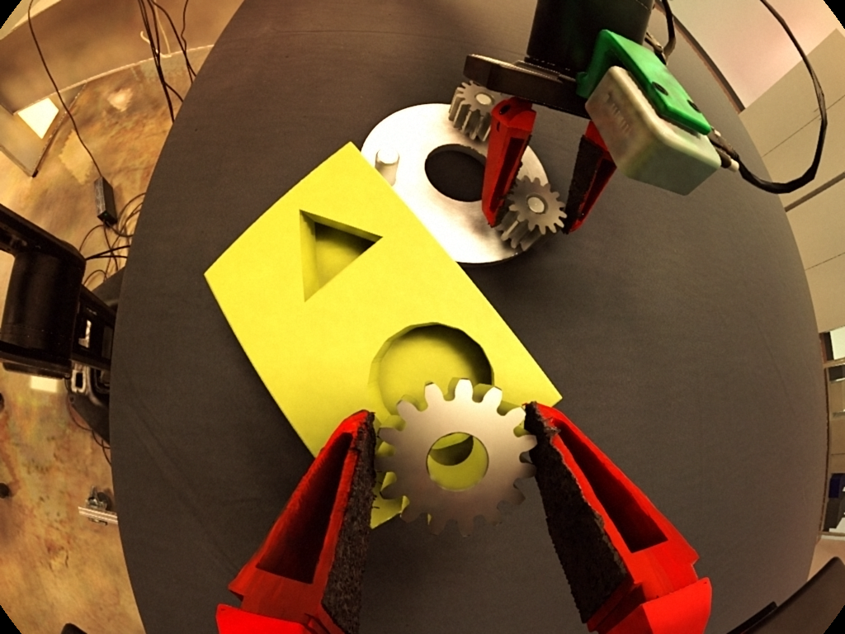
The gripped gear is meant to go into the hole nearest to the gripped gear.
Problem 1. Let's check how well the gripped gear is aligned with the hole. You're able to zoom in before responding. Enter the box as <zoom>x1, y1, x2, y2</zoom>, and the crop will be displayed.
<zoom>300, 220, 690, 610</zoom>
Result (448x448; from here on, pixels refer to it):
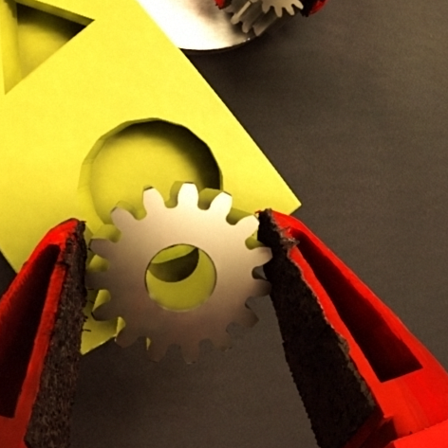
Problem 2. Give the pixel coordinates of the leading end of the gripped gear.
(171, 256)
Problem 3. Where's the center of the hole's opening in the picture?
(149, 191)
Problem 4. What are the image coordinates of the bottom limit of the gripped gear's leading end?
(171, 327)
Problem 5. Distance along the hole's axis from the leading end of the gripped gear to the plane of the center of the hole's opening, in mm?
Can't tell exactly when looking along the axis: about 0 to 12 mm. A look from the side would settle it.
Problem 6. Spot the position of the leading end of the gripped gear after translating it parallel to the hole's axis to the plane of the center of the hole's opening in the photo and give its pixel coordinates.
(173, 249)
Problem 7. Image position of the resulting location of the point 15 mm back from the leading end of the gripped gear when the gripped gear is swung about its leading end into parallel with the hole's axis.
(168, 273)
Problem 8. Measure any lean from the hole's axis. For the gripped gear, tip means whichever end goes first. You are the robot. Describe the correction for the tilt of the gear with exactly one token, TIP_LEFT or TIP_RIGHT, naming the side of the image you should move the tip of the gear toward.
TIP_RIGHT
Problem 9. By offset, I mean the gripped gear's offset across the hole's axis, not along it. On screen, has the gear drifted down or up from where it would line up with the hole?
Down
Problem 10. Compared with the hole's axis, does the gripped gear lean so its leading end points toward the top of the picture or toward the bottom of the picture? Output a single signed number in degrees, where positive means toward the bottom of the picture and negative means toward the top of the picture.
5
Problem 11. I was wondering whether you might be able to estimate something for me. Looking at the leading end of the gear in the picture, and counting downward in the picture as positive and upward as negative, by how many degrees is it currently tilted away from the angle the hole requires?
+5°
